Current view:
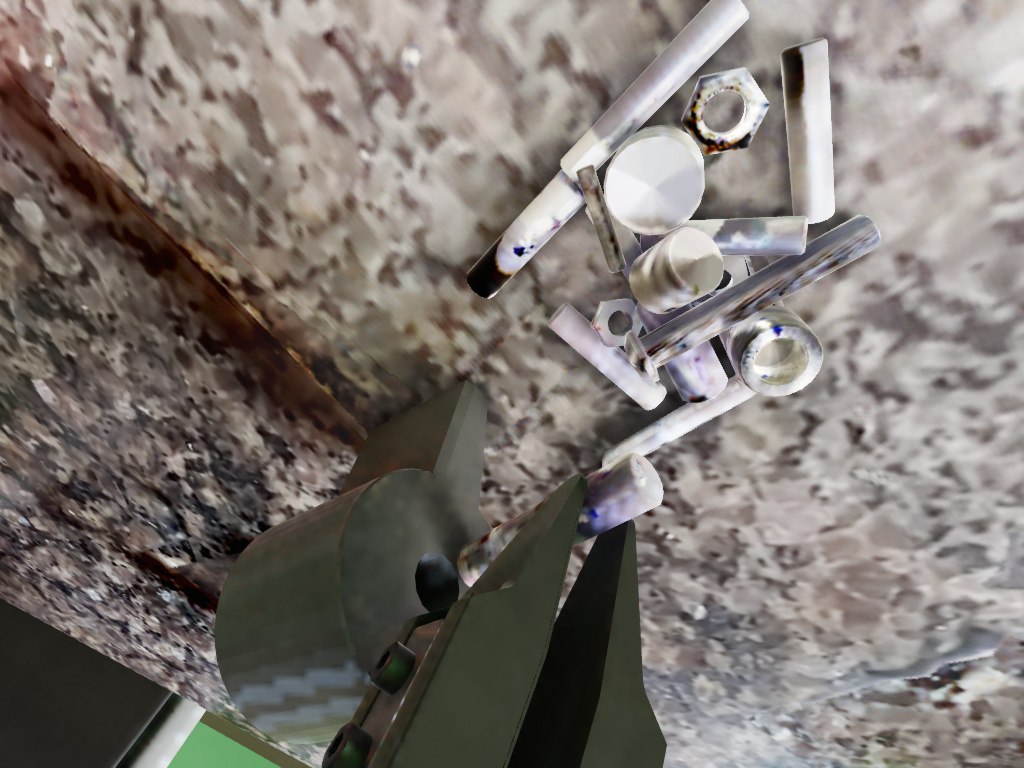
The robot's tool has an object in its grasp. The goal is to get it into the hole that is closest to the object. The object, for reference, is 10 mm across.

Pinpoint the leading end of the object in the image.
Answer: (473, 568)
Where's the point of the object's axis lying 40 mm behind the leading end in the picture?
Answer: (624, 488)
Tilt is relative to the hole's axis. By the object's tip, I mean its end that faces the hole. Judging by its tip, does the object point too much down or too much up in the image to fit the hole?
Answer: down
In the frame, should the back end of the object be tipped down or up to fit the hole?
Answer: down
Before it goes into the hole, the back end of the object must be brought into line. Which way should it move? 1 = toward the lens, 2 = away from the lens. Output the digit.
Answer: 2
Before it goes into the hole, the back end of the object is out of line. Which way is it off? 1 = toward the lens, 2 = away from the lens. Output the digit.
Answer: 1
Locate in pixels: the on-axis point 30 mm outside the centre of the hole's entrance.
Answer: (565, 543)
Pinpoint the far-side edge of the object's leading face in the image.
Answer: (488, 563)
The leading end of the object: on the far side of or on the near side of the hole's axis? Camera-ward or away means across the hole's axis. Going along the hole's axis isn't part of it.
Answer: Far side
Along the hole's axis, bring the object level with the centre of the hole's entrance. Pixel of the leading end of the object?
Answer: (467, 570)
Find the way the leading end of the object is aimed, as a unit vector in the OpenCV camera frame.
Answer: [-0.69, 0.51, 0.52]
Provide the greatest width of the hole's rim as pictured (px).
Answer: 65 px
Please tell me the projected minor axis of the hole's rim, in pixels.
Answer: 42 px
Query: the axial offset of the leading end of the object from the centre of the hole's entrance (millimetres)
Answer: 1.6 mm
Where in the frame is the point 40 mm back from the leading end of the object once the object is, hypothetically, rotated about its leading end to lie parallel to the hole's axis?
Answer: (645, 513)
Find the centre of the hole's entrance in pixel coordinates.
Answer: (437, 583)
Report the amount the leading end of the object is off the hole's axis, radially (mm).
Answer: 9.8 mm
